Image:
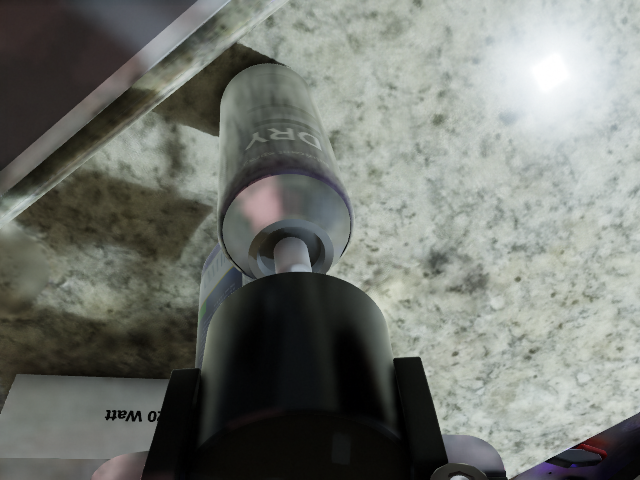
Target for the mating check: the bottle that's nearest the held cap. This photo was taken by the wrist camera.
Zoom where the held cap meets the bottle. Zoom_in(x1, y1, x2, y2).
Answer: zoom_in(170, 200, 440, 470)
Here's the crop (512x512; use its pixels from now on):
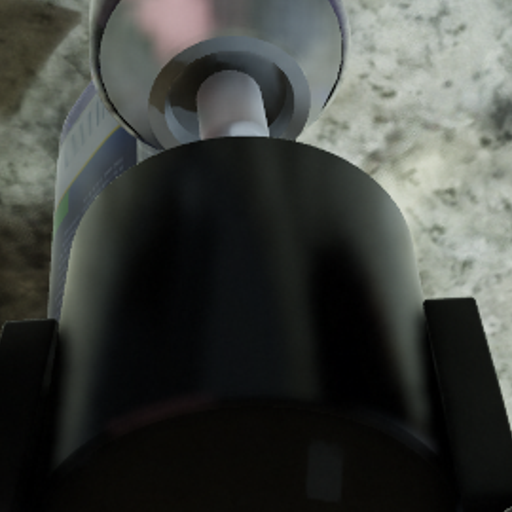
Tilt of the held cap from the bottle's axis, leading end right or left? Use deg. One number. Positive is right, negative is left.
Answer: 5
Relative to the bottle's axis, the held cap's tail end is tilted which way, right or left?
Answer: left
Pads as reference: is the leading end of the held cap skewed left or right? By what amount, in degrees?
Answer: 1 degree left
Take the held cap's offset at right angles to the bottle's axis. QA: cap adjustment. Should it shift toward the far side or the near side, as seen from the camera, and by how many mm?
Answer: Far side, 0.7 mm
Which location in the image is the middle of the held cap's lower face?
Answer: (243, 272)
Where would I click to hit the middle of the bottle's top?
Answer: (237, 151)
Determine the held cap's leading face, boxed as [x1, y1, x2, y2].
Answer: [69, 135, 414, 388]
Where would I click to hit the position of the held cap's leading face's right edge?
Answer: (414, 255)
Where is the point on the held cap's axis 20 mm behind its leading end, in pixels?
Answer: (245, 374)
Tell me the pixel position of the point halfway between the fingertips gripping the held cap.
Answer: (248, 353)
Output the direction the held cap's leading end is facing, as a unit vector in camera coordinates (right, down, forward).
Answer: [-0.04, -0.56, 0.83]
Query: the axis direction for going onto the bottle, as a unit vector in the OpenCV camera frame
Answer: [-0.13, -0.53, 0.84]
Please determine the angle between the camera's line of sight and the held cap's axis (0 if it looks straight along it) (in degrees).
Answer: 43
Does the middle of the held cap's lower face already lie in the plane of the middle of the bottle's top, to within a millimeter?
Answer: no
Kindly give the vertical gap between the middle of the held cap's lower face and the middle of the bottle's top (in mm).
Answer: 31.5
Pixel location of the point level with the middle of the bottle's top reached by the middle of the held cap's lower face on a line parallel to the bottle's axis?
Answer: (225, 149)
